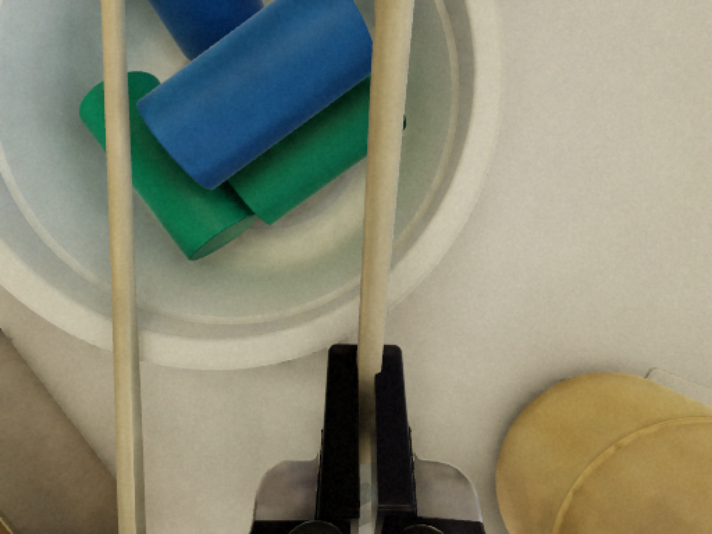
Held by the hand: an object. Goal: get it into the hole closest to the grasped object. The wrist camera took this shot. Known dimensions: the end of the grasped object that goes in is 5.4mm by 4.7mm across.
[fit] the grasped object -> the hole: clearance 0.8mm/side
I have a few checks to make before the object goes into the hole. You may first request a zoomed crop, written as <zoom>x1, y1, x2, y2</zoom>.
<zoom>260, 370, 420, 530</zoom>
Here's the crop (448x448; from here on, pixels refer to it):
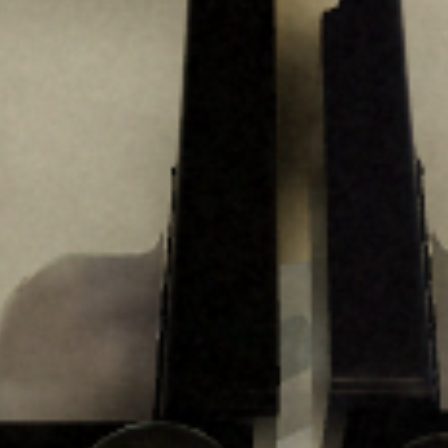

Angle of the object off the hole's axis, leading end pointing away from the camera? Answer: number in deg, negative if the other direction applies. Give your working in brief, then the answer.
If it were straight, the object would be seen about 41° from end-on
It's seen about 32° from end-on
Its tail end leans 41 - 32 = 9° nearer to the camera, so its leading end points further from the camera
Final answer: 9

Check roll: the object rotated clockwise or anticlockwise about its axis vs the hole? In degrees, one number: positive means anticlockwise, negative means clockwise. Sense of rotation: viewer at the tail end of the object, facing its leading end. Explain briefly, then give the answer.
Across its leading end, its midline runs from x=259, y=246 to x=313, y=241
Matched to the hole, that would run from x=262, y=255 to x=310, y=233
So it's rolled about 21° clockwise
Final answer: -21

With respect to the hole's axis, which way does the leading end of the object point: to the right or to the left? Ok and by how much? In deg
1° left

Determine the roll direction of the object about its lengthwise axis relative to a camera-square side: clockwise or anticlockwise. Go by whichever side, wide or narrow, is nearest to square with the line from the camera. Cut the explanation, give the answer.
Anticlockwise
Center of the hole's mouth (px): x=287, y=347
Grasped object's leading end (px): x=286, y=244
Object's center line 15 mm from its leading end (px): x=293, y=147
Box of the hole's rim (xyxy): [244, 311, 331, 387]
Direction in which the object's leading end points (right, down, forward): [-0.03, 0.84, 0.54]
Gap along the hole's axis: 14.6 mm
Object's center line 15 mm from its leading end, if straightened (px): x=293, y=126
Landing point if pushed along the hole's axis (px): x=281, y=346
